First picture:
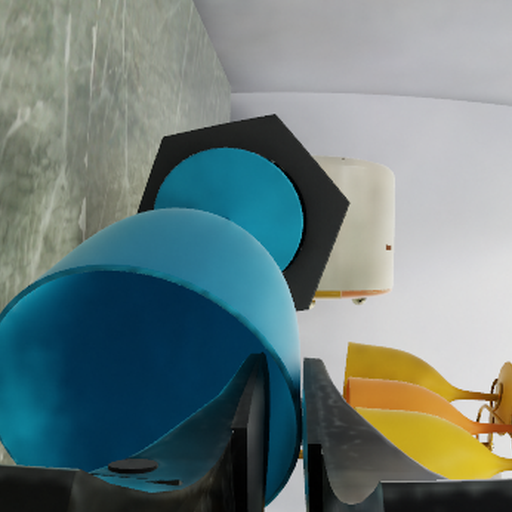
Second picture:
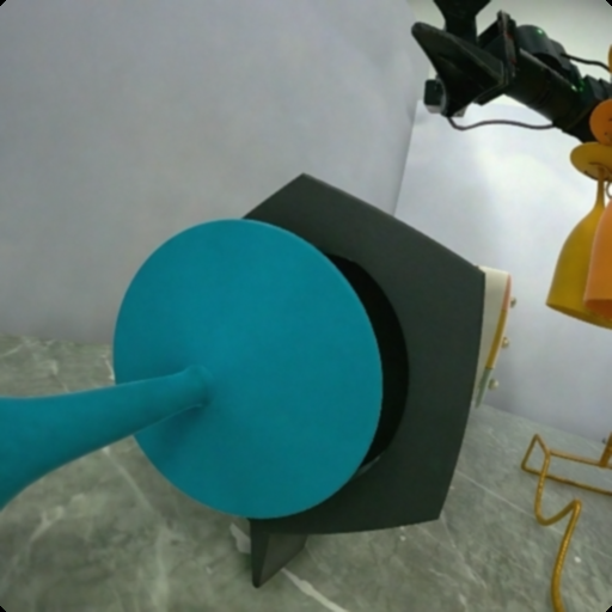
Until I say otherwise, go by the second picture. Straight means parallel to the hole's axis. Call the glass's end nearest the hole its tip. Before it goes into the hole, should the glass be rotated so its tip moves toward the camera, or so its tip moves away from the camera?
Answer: It should be rotated so its tip moves toward the camera.
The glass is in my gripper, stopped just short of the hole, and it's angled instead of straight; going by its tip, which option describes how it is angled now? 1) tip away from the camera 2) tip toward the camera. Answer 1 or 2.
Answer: 1
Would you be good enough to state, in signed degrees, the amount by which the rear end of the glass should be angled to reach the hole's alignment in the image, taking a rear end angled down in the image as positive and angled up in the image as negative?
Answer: -7.5°
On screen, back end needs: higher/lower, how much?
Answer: Higher, 7.5°
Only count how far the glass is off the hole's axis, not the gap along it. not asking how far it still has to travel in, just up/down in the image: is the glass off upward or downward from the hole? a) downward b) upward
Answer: a
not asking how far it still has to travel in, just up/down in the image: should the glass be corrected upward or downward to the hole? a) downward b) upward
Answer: b
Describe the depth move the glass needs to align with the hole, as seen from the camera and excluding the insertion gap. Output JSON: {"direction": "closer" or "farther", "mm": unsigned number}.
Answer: {"direction": "closer", "mm": 1}
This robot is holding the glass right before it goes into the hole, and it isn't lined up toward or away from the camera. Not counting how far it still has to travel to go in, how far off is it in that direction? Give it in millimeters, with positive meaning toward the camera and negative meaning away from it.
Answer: -1 mm
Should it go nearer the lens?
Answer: Yes
